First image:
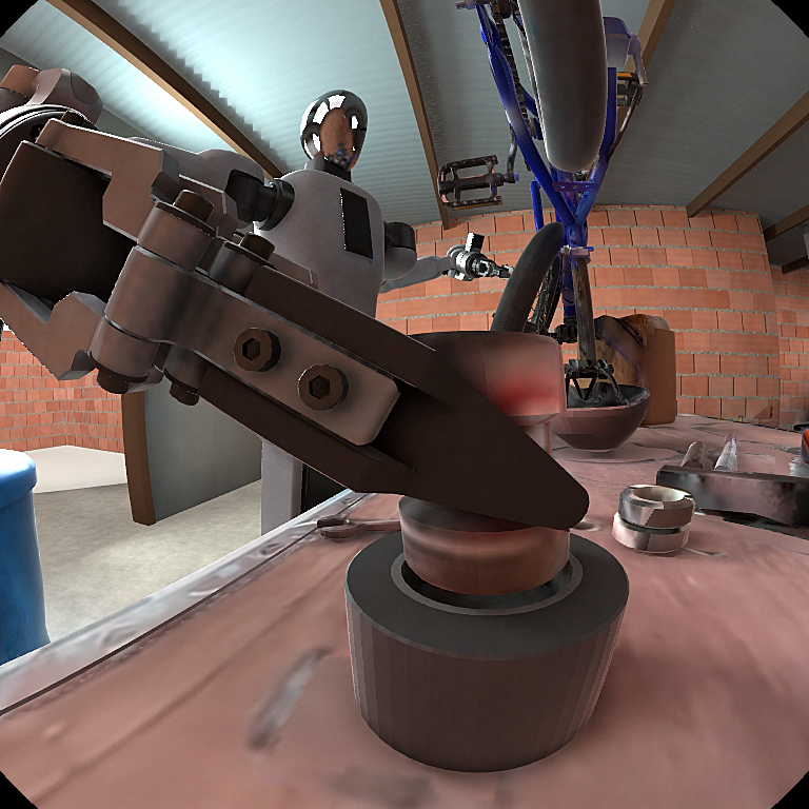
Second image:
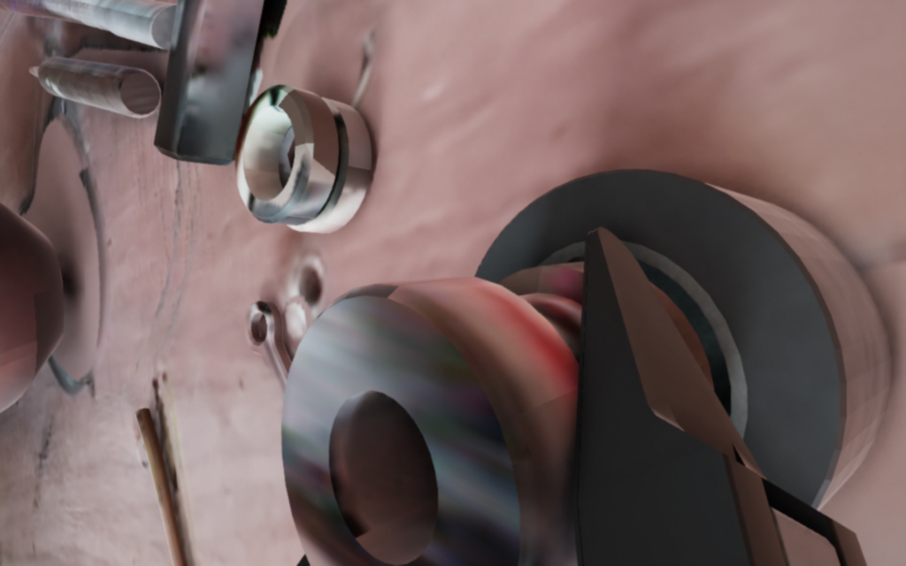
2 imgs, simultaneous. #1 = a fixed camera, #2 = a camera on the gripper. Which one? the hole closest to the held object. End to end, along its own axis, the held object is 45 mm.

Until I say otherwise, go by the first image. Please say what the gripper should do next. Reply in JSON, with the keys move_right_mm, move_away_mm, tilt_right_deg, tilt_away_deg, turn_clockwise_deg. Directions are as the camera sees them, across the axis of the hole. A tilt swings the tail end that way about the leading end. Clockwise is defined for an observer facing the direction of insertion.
{"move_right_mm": 0.3, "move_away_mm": -0.3, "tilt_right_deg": 0, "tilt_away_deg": 1, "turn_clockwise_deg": 0}
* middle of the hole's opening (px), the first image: [488, 566]
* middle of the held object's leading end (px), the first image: [487, 557]
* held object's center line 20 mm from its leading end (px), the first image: [490, 466]
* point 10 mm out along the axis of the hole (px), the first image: [490, 524]
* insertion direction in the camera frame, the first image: [0.01, 1.00, 0.04]
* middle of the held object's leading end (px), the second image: [600, 379]
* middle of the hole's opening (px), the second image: [608, 375]
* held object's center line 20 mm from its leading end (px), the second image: [521, 398]
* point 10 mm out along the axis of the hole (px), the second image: [572, 382]
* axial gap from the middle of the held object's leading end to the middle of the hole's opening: 2.2 mm
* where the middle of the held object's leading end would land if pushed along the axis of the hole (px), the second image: [607, 377]
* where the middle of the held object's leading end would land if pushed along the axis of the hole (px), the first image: [486, 566]
